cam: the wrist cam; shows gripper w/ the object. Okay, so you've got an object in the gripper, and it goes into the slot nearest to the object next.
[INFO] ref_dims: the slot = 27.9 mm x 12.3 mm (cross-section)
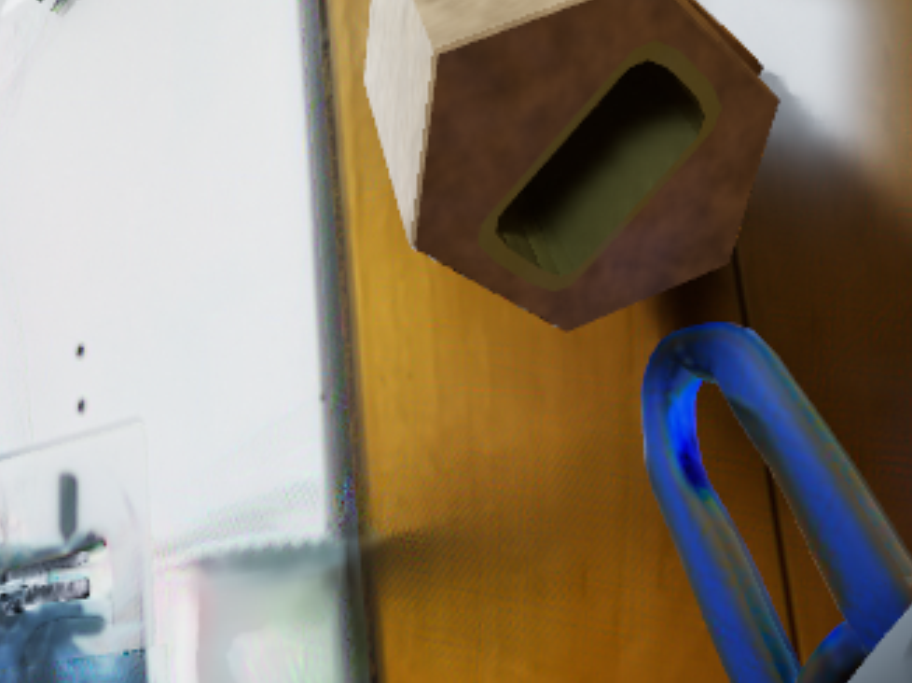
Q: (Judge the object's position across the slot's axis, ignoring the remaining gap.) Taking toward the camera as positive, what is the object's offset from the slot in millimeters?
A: -19 mm
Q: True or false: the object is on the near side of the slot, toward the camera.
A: False
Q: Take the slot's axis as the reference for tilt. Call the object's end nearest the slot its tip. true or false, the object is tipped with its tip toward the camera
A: true
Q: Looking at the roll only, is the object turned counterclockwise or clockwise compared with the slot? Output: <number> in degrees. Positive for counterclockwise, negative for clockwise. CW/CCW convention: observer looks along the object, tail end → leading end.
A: 0
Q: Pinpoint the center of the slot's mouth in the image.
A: [602, 173]
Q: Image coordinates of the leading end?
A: [676, 342]
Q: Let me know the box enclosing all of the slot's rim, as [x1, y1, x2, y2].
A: [497, 61, 700, 274]
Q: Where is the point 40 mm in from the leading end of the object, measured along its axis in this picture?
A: [823, 630]
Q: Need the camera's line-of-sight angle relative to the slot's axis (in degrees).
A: 32 degrees
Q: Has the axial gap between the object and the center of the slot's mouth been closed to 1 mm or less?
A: No
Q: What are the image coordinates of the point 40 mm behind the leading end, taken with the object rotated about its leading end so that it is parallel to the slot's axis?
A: [814, 591]
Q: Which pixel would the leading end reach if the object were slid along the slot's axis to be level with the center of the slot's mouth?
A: [651, 296]
